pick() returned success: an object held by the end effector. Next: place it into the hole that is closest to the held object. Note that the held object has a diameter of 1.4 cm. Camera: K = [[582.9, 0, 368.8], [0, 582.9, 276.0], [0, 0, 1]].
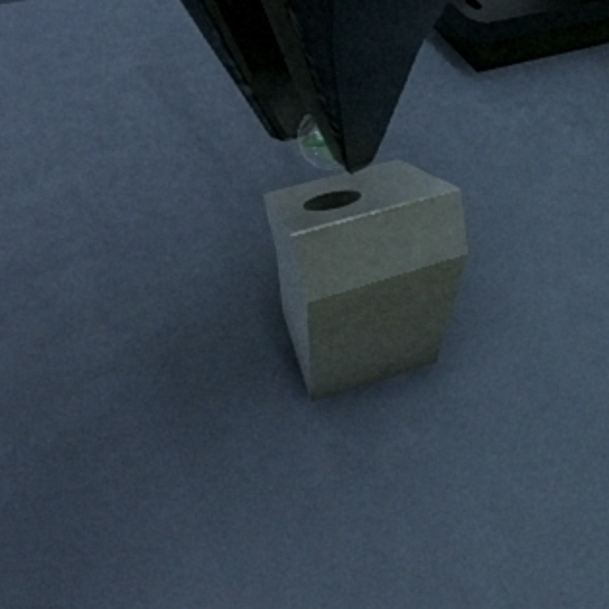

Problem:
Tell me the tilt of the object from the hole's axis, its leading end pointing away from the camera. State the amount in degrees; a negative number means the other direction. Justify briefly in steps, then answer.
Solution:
If it were straight, the object would be seen about 77° from end-on
It's seen about 75° from end-on
Its back end leans 77 - 75 = 2° towards the camera, so its leading end points away from the camera
=> 2
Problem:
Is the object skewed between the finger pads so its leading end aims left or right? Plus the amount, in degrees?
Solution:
Hard to tell from this view: probably between 5° left and 36° right. I'd look again from closer, or from another side.
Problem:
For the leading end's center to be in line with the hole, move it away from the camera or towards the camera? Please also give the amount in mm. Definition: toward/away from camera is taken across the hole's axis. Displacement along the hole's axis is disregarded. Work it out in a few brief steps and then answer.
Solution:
Leading end at (333, 167), hole at (332, 200)
Gap along the axis ≈ 8.5 mm
Pushed straight in, it lands at (340, 201)
Its miss has a component of 3.0 px towards the camera
Scale that way ≈ 1.18 px/mm
Offset = 3.0 / 1.18 = 2.5 mm
=> away, 2.5 mm
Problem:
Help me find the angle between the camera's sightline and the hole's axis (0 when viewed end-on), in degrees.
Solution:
73°
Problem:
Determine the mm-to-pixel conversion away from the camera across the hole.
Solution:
1.2
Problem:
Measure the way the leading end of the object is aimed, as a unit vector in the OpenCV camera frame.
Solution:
[0.16, 0.88, 0.44]
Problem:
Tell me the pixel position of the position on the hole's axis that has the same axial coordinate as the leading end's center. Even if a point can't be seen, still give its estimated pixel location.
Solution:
(325, 166)
